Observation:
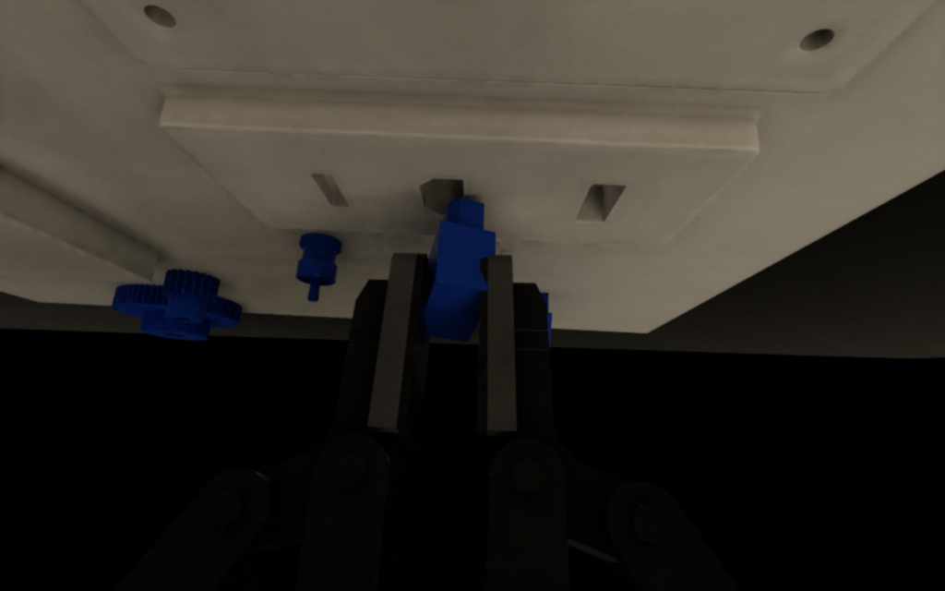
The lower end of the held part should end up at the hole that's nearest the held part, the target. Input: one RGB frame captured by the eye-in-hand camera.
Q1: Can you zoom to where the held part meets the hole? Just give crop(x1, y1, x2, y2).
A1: crop(330, 140, 560, 370)
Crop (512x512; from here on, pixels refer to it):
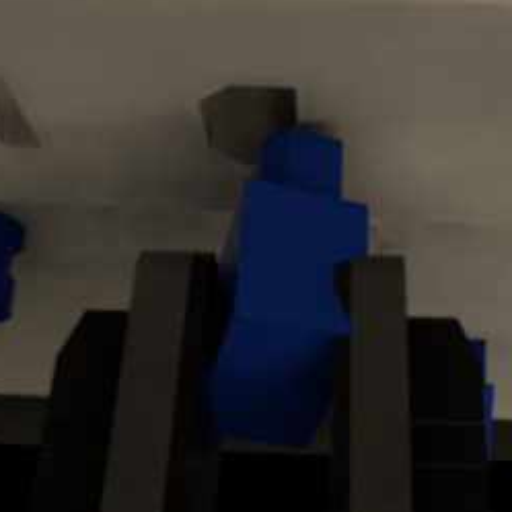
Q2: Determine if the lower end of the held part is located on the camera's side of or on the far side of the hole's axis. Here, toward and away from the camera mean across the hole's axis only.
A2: Far side
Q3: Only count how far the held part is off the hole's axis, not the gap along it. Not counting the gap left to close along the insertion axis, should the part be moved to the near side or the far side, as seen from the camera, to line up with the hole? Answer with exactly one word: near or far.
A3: near
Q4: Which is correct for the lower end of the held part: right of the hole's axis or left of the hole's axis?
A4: Right
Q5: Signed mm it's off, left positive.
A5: -4.2 mm
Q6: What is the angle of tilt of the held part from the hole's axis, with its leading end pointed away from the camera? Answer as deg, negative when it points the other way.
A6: +19.7
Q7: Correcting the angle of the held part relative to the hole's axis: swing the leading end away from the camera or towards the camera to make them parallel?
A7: Towards
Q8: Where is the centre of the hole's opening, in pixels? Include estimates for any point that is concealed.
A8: (251,130)
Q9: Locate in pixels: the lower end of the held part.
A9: (285,185)
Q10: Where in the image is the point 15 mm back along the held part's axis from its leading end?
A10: (278,293)
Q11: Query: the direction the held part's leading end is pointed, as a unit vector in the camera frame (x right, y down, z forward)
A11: [0.03, -0.82, 0.57]
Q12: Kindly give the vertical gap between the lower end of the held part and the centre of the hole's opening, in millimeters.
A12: 5.5
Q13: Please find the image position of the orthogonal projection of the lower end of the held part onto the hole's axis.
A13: (247,176)
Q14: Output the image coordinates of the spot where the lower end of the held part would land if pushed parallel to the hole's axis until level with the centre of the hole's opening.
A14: (288,139)
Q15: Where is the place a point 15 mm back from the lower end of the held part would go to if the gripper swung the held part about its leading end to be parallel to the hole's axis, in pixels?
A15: (277,316)
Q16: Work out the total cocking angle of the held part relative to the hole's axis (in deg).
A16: 19.7
